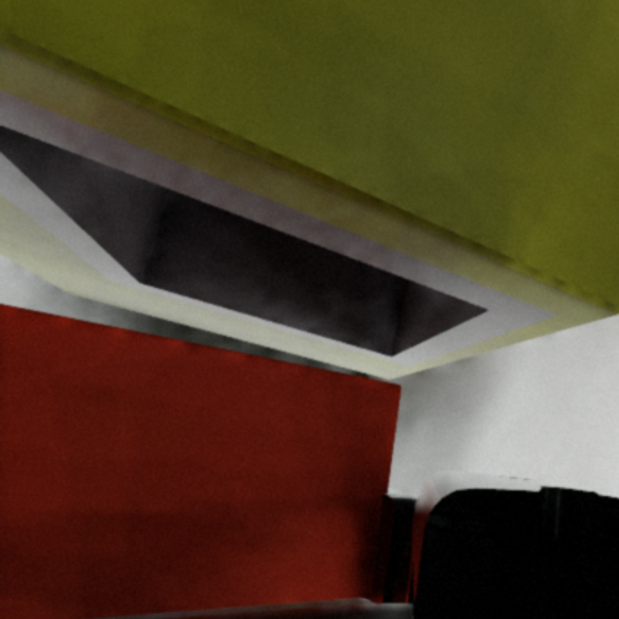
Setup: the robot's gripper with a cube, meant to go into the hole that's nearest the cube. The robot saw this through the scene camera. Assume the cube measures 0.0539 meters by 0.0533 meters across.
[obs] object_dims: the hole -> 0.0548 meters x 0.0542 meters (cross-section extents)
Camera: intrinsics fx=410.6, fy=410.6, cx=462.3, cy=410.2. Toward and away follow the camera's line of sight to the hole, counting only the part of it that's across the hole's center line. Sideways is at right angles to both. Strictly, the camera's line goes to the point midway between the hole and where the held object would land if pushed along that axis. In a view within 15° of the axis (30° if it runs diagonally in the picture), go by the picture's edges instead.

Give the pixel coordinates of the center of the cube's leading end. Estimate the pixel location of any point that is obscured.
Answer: (222, 377)
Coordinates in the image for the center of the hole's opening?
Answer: (281, 294)
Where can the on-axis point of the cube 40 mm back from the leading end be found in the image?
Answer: (177, 598)
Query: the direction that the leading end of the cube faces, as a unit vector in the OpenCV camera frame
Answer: [0.11, -0.98, 0.15]
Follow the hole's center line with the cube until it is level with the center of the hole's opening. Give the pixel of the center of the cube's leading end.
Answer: (244, 298)
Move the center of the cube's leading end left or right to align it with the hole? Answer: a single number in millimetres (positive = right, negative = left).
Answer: 6
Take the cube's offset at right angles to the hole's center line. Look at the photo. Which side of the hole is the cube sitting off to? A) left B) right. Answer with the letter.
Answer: A
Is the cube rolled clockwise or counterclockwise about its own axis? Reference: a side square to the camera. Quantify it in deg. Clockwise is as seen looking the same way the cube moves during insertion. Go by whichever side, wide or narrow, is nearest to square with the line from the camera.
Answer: counterclockwise, 4°
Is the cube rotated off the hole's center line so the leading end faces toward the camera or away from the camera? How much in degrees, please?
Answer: away, 6°
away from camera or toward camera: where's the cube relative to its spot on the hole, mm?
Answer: away from camera, 12 mm
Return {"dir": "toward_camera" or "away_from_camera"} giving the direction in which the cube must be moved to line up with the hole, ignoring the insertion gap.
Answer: {"dir": "toward_camera"}
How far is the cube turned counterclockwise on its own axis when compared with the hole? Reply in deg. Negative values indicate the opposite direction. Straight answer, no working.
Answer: -2
